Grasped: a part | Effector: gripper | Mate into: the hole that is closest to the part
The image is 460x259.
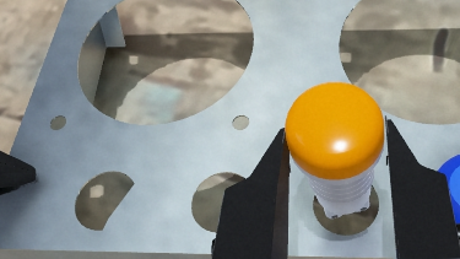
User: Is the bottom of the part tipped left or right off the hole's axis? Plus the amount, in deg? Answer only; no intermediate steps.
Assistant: 0.4° right

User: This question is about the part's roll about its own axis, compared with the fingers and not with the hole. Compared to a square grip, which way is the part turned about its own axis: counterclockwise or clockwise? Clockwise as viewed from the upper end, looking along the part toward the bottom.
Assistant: counterclockwise

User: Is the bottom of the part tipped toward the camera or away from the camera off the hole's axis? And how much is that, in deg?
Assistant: 0.5° away

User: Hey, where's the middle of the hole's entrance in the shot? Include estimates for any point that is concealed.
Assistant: [345, 203]

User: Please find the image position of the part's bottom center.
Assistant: [344, 200]

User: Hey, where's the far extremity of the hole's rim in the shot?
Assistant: [342, 173]

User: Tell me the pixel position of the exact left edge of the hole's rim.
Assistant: [312, 206]

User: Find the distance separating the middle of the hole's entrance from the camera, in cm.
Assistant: 23.7 cm

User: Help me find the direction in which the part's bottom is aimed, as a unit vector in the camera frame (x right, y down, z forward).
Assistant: [0.12, 0.66, 0.74]

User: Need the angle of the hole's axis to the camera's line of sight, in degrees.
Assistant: 25.7

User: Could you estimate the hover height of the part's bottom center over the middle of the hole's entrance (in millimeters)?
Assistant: 3

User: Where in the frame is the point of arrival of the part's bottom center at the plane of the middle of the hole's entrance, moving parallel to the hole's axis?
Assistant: [344, 203]
